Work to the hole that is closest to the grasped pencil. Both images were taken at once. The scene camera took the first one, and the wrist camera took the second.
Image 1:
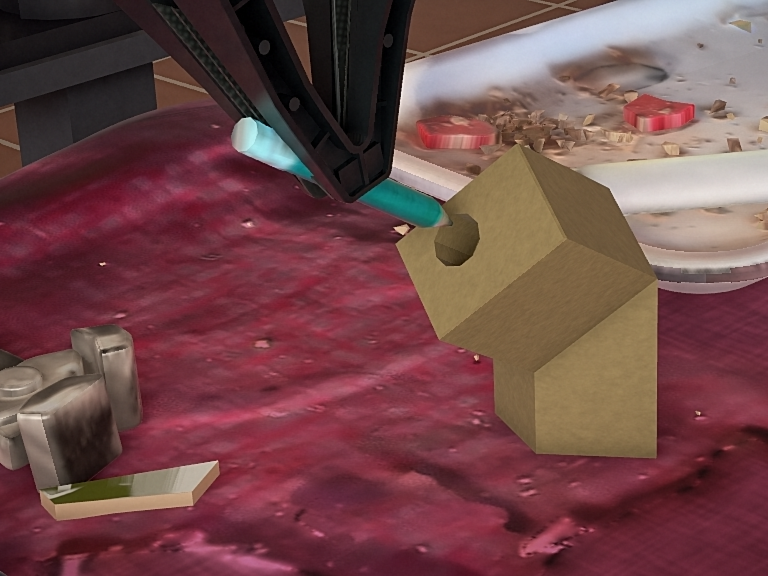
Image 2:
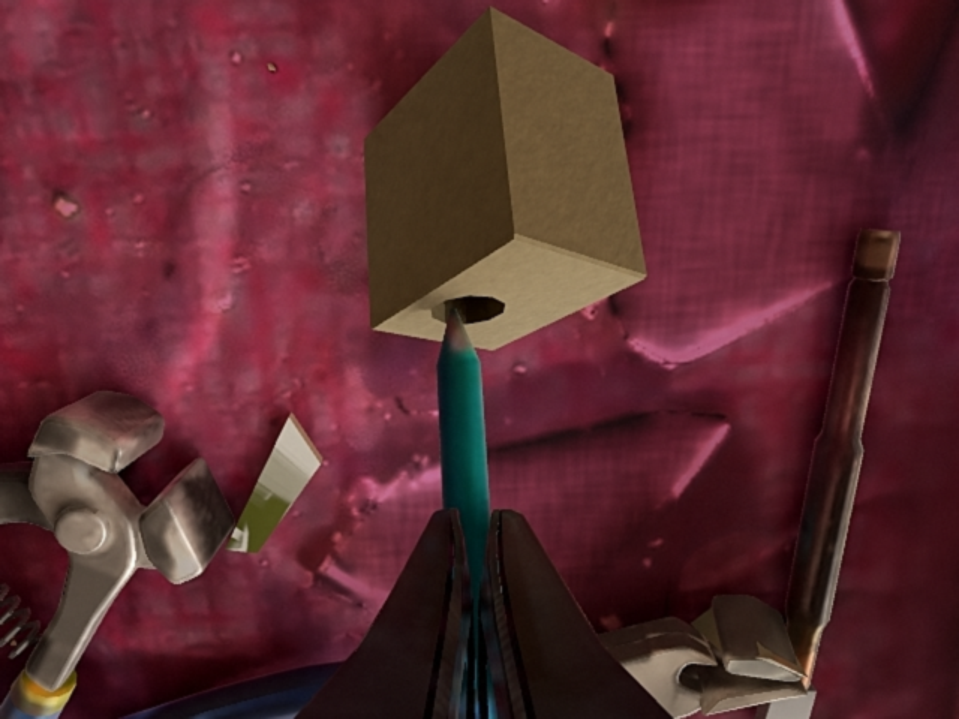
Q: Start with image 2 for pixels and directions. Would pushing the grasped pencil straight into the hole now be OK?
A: No. Move the grasped pencil 2.3 mm to the right and 3.0 mm away from the viewer. Then push it straight in.
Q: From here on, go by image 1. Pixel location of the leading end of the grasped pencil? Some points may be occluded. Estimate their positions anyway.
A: (451, 223)
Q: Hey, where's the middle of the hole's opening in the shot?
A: (456, 239)
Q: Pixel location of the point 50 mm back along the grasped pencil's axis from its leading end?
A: (301, 159)
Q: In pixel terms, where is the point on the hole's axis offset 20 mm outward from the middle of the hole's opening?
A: (401, 217)
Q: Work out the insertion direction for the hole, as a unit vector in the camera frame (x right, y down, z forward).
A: [0.61, 0.22, 0.76]
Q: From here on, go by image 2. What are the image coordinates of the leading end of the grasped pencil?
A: (453, 309)
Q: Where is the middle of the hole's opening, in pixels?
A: (468, 310)
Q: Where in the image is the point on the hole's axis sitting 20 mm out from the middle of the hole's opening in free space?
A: (478, 431)
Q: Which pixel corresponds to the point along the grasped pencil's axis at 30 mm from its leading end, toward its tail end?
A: (463, 501)
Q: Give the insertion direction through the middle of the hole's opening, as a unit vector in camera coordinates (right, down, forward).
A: [-0.08, -0.95, 0.30]
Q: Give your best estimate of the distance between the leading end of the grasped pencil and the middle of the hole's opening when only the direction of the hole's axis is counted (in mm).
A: 0.8 mm
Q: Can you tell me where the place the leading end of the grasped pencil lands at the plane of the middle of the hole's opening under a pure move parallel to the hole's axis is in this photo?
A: (453, 304)
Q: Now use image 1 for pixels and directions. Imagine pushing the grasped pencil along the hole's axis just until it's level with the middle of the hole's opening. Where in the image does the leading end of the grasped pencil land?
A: (453, 224)
